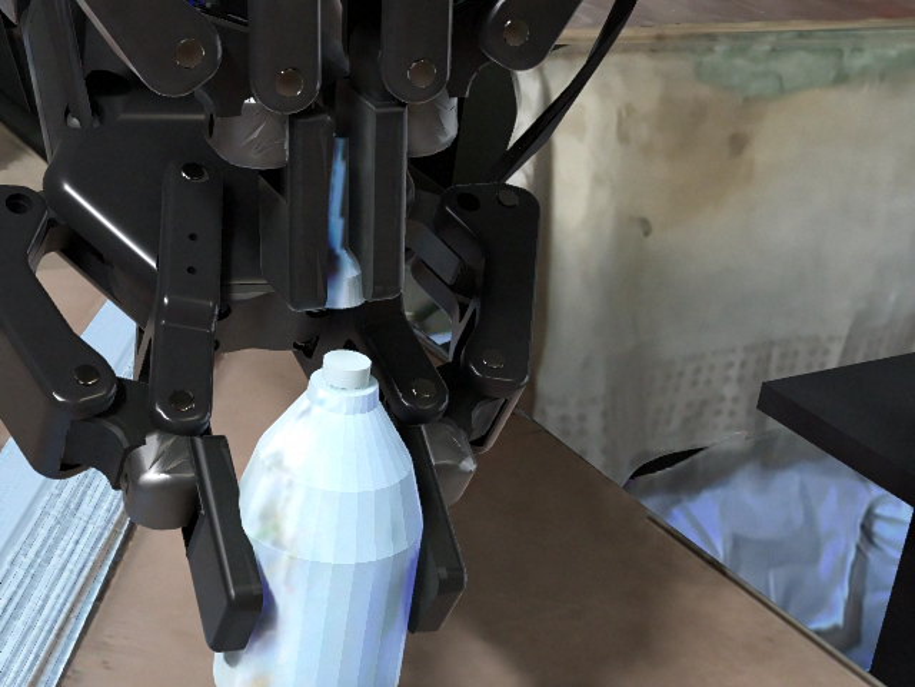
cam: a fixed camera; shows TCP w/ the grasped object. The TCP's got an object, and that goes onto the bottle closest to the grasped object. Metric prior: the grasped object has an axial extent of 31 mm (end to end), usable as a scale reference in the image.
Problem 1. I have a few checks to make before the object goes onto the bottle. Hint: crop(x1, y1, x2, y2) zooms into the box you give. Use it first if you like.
crop(180, 100, 550, 470)
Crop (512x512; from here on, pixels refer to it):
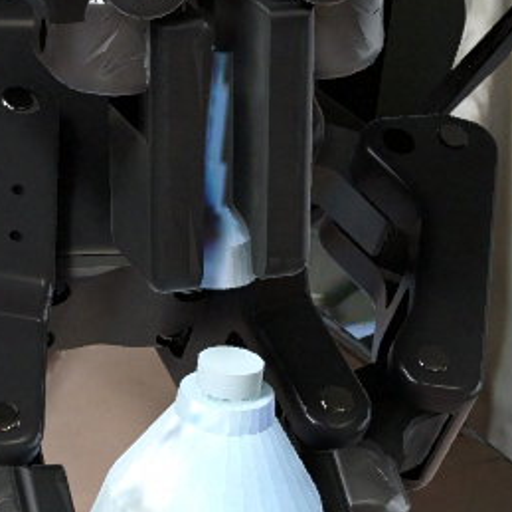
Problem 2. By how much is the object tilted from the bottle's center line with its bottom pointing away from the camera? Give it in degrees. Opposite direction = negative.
-2
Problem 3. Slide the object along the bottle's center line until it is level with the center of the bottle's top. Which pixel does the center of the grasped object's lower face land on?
(203, 334)
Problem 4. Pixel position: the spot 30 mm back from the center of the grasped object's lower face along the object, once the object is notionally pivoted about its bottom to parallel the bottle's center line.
(237, 64)
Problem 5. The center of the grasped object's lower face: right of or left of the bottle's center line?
Left
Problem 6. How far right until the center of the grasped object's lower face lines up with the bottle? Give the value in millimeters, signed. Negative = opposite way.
+4.3
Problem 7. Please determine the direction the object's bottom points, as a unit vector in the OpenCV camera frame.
[-0.08, 0.92, 0.38]
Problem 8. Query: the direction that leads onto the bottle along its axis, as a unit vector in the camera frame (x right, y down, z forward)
[-0.14, 0.90, 0.40]
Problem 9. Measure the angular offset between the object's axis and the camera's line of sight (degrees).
69 deg
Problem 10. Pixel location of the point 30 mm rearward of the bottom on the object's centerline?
(224, 60)
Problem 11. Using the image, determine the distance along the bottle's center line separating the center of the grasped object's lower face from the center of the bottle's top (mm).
9.6 mm
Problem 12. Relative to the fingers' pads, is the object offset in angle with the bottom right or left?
Left
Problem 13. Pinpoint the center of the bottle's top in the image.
(231, 360)
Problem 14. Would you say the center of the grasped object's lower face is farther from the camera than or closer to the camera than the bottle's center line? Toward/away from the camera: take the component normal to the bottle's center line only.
Farther
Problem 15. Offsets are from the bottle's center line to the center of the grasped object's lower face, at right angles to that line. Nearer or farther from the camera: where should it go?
nearer
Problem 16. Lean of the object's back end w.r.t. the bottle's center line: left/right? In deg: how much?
Left, 3 deg
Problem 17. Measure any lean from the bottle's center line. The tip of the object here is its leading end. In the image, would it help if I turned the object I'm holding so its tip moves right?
No
